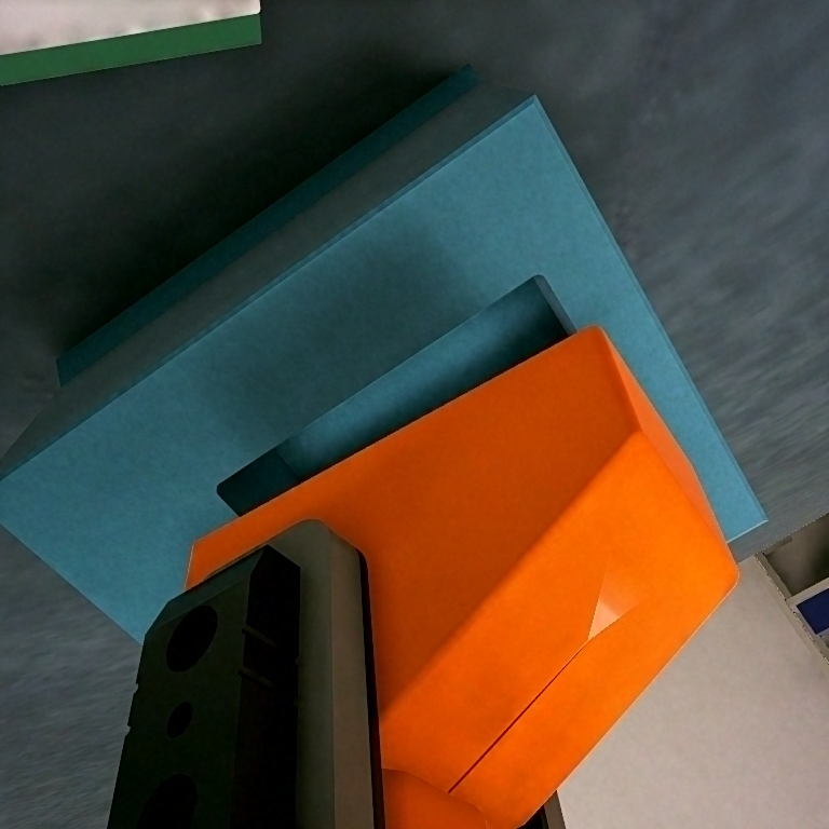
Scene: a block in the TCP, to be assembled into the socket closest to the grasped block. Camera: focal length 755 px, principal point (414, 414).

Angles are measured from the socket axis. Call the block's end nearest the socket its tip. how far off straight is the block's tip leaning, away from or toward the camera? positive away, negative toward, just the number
-16°

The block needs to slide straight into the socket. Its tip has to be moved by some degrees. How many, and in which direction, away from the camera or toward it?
16 degrees, away from the camera.

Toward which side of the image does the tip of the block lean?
Right

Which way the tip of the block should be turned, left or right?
It should be turned to the left.

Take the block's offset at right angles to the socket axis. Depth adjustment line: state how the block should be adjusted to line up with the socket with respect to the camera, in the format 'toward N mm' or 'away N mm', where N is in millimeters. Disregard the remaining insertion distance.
away 6.2 mm

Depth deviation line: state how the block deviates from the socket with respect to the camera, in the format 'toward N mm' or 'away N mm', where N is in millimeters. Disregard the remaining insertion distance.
toward 6.2 mm

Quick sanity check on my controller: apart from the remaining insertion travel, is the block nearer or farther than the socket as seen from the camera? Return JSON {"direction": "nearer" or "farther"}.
{"direction": "nearer"}

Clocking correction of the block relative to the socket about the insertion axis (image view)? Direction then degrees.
CW 2 deg

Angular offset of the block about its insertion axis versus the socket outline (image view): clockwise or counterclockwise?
counterclockwise

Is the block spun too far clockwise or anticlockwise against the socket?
anticlockwise
